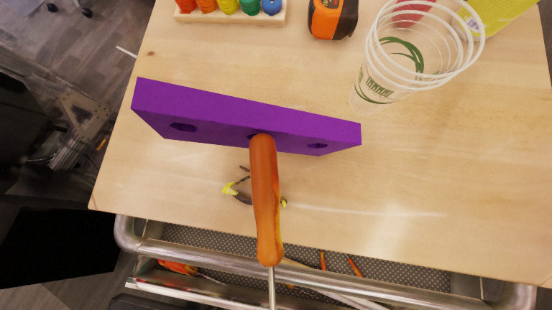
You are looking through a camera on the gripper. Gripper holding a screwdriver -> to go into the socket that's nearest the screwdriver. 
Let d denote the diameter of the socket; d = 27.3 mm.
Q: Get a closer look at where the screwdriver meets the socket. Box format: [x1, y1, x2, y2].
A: [200, 70, 360, 230]
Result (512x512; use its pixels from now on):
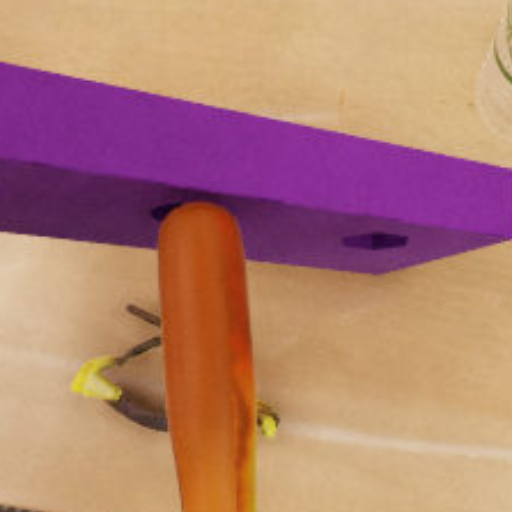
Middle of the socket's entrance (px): (191,216)
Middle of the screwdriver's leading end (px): (198,205)
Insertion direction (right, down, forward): [0.04, -0.98, 0.19]
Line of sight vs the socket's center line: 73.9 degrees
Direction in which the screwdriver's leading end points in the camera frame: [-0.07, -0.98, 0.21]
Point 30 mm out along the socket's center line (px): (186,307)
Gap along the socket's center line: 2 mm
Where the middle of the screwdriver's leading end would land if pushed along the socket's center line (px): (198,199)
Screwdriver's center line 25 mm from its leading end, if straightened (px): (193,289)

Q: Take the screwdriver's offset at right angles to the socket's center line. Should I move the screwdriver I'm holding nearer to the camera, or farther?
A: I should move it farther.

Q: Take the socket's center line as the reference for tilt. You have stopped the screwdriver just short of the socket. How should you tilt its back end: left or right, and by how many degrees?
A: Left, 6.3°
